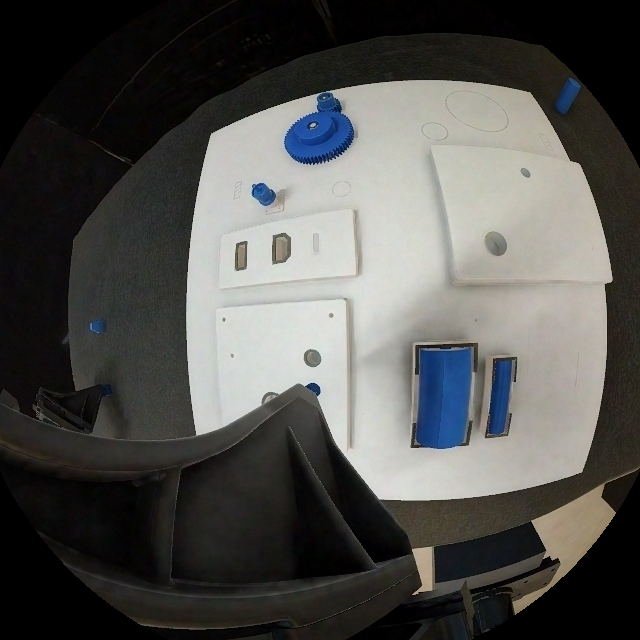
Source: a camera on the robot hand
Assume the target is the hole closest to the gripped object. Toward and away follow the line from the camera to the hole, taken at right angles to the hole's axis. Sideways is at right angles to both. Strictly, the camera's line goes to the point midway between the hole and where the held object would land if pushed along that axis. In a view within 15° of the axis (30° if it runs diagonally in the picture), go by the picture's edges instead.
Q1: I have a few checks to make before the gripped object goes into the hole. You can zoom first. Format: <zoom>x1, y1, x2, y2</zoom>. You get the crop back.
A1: <zoom>290, 320, 390, 420</zoom>
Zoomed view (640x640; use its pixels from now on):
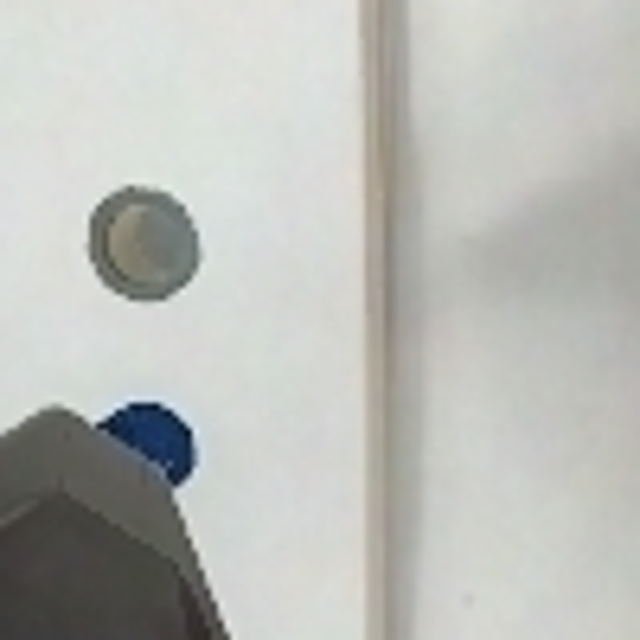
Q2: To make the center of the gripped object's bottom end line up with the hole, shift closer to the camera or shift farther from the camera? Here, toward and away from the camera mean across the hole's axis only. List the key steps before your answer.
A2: Leading end at (150,447), hole at (142,245)
Gap along the axis ≈ 36.1 mm
Pushed straight in, it lands at (266,361)
Its miss has a component of 52.7 px closer to the camera
Scale that way ≈ 8.9 px/mm
Offset = 52.7 / 8.9 = 5.9 mm
Answer: farther
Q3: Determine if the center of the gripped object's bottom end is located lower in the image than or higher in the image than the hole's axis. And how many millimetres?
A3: lower, 17.1 mm
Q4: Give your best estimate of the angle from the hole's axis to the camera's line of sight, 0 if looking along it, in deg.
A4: 21°
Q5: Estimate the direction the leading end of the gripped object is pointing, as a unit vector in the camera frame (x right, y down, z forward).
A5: [0.32, 0.02, 0.95]
